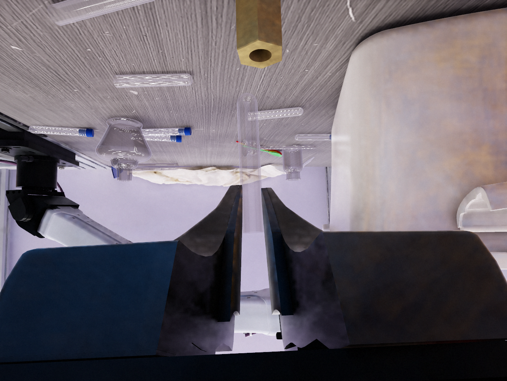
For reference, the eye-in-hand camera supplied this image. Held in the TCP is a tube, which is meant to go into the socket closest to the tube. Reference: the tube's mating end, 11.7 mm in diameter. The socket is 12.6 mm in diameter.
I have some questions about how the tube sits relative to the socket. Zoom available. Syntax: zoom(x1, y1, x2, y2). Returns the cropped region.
zoom(150, 30, 300, 180)
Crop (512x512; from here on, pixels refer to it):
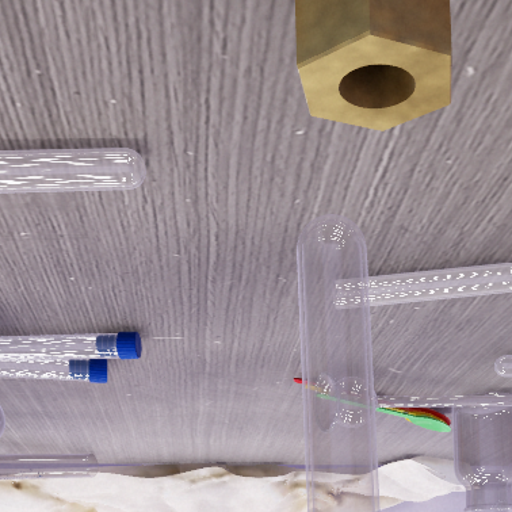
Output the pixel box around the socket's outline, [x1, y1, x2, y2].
[338, 64, 415, 108]
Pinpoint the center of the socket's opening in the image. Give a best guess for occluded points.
(377, 87)
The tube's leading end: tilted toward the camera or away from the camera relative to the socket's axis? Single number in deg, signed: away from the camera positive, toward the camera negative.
0
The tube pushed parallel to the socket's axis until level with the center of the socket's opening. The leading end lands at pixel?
(327, 102)
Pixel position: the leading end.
(330, 217)
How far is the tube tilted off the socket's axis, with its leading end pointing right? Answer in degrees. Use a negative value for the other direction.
-1
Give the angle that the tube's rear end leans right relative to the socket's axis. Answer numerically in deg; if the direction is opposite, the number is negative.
1
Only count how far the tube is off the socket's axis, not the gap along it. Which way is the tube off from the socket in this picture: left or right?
left
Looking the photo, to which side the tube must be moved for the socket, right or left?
Right
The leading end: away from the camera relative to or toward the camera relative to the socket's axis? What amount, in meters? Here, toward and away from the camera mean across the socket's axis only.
0.0038 m away
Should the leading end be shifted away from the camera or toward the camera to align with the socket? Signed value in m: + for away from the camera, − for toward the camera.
-0.0038
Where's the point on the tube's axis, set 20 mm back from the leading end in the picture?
(335, 334)
